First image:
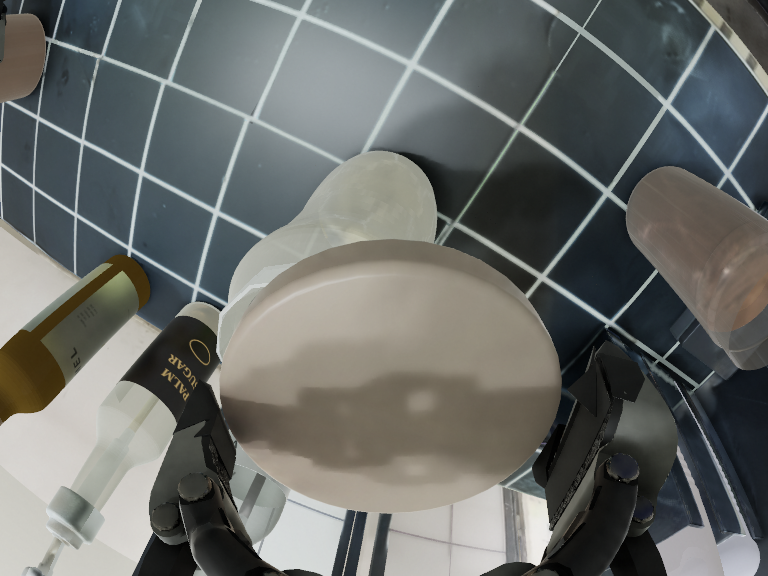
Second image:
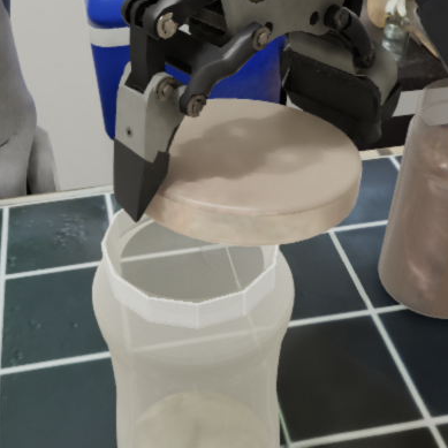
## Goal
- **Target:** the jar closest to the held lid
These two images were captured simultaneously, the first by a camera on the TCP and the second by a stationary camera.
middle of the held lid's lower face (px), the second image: (238, 179)
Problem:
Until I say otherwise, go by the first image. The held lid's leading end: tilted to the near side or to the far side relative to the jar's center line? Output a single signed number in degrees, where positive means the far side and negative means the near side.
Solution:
4.9
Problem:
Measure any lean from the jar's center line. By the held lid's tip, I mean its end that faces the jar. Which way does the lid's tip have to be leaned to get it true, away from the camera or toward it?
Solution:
Toward
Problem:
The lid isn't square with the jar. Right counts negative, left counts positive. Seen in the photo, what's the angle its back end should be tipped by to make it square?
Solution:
5.9°
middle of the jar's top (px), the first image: (307, 369)
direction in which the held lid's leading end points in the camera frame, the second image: [-0.03, 0.87, 0.50]
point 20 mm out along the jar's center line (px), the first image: (291, 407)
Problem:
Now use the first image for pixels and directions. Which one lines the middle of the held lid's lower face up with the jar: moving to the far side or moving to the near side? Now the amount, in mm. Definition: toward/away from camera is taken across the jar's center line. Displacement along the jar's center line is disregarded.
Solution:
15.0 mm to the far side
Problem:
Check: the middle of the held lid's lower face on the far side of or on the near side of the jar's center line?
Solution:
near side
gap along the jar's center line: 12.3 mm
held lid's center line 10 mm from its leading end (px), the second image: (240, 160)
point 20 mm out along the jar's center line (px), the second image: (189, 202)
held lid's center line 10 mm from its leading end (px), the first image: (390, 410)
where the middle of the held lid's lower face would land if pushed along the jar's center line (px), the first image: (394, 365)
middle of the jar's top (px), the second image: (190, 237)
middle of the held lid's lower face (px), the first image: (390, 389)
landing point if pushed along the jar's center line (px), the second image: (238, 200)
